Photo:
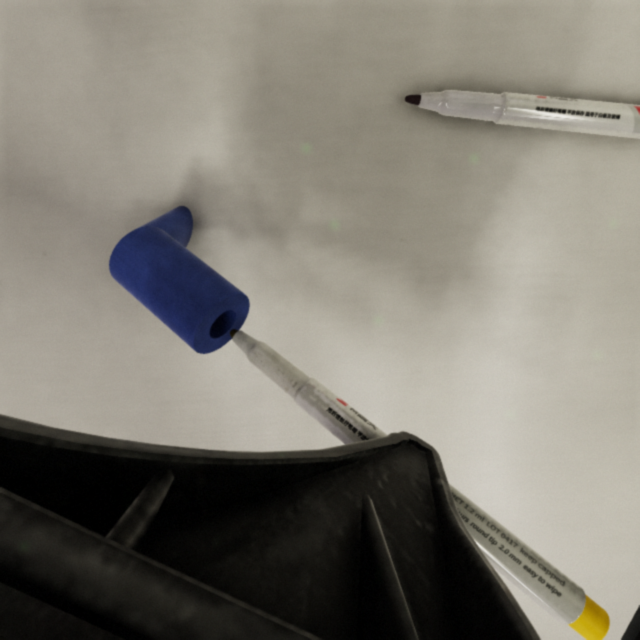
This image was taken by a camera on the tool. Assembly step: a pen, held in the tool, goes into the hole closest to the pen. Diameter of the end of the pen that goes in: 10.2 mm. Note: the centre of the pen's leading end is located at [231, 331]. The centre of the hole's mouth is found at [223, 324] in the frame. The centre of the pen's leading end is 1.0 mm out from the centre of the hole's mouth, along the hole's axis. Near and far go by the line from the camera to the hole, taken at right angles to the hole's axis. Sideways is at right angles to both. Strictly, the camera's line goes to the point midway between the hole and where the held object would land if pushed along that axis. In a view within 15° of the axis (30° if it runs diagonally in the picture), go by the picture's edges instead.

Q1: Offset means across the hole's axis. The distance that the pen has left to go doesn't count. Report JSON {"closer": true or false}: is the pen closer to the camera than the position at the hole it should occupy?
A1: {"closer": false}
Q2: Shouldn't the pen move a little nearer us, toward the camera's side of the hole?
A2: Yes
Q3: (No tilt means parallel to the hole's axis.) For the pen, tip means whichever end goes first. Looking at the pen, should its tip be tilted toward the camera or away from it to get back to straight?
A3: away
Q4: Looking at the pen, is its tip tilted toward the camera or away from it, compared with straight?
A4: toward
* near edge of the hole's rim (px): [216, 318]
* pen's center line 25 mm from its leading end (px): [288, 376]
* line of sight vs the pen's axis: 68°
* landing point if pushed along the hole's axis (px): [229, 329]
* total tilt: 5°
